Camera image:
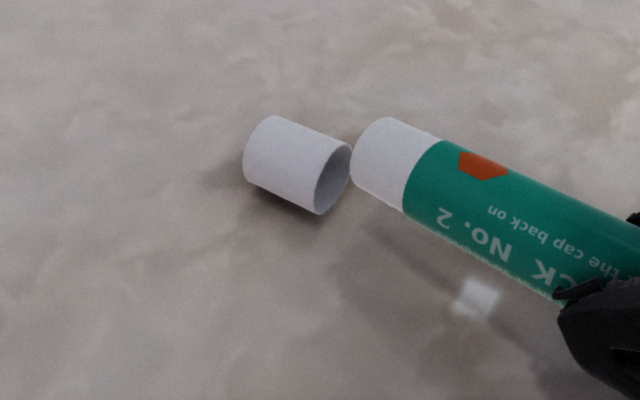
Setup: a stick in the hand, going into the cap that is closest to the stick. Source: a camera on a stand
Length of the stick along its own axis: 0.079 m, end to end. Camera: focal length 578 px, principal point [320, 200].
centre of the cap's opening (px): [333, 179]
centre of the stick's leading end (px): [374, 152]
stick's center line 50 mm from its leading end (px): [578, 257]
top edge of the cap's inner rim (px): [347, 145]
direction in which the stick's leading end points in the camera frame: [-0.70, -0.43, 0.57]
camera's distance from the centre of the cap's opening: 14.6 cm
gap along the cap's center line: 9.6 mm
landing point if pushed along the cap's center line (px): [339, 137]
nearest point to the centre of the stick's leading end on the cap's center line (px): [366, 194]
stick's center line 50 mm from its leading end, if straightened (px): [592, 241]
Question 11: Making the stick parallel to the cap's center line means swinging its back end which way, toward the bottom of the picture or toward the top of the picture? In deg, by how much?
up, 5°
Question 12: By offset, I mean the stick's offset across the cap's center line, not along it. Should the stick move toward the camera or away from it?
away
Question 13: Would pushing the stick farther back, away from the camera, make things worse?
No
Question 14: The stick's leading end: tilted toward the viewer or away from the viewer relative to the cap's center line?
away
